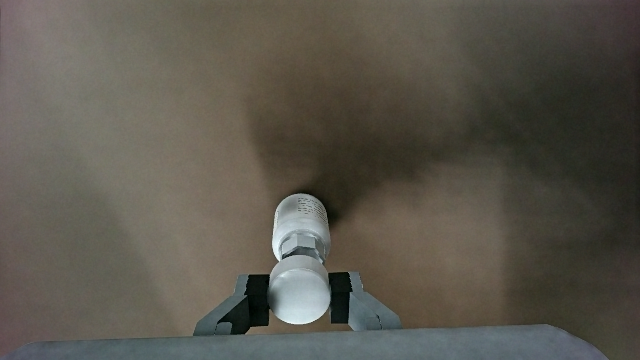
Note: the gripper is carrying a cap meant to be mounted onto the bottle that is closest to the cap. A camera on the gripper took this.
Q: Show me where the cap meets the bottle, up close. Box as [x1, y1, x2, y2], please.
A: [260, 230, 360, 330]
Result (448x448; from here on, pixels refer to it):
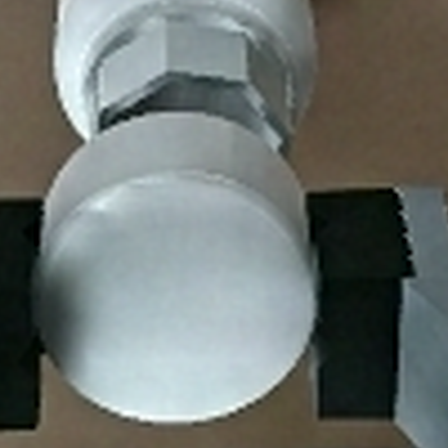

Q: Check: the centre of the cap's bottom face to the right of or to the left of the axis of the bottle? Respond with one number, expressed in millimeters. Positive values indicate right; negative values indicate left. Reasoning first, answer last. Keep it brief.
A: Leading end at (176, 230), bottle at (190, 157)
Gap along the axis ≈ 10.3 mm
Pushed straight on, it lands at (175, 172)
Its miss has a component of 15.3 px left
Scale that way ≈ 8.63 px/mm
Offset = 15.3 / 8.63 = 1.8 mm
=> -1.8

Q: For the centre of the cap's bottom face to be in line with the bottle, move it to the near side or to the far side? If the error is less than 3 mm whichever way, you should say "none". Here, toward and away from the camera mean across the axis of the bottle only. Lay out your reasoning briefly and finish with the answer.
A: Leading end at (176, 230), bottle at (190, 157)
Gap along the axis ≈ 10.3 mm
Pushed straight on, it lands at (175, 172)
Its miss has a component of 14.0 px to the far side
Scale that way ≈ 7.08 px/mm
Offset = 14.0 / 7.08 = 2.0 mm
=> none

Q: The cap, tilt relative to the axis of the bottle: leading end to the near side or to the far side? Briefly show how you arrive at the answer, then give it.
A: If it were straight, the cap would be seen about 39° from end-on
It's seen about 32° from end-on
Its rear end leans 39 - 32 = 7° to the near side, so its leading end points to the far side
=> Far side

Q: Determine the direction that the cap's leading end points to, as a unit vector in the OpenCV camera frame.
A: [-0.05, -0.29, 0.96]

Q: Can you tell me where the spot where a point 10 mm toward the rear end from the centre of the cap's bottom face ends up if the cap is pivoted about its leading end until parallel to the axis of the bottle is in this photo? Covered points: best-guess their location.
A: (177, 292)

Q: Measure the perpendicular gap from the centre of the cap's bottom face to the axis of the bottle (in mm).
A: 2.7 mm
